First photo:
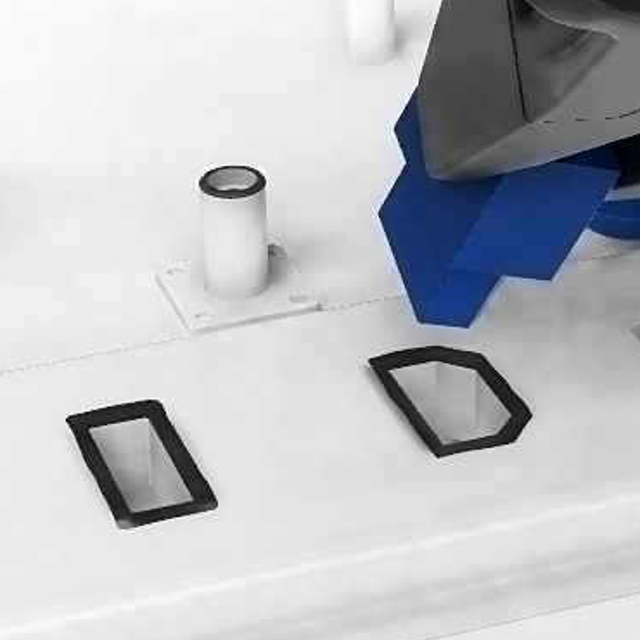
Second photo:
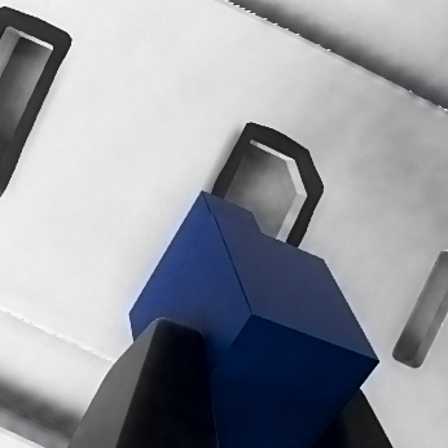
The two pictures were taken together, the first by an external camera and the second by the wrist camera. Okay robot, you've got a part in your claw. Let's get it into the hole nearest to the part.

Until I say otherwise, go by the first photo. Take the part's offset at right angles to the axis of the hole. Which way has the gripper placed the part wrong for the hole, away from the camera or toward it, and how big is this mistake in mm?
Toward the camera, 8.6 mm.
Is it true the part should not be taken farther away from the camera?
No
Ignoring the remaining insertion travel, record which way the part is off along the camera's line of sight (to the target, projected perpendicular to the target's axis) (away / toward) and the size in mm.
Toward, 8.6 mm
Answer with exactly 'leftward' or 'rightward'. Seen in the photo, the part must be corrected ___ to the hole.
rightward
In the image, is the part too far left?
Yes
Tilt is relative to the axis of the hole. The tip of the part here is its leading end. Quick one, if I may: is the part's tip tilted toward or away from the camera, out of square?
Away
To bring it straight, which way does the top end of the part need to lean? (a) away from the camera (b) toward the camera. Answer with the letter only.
a
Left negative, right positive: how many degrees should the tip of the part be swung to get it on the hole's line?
24°
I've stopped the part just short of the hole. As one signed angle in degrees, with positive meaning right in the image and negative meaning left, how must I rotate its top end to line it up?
-24°
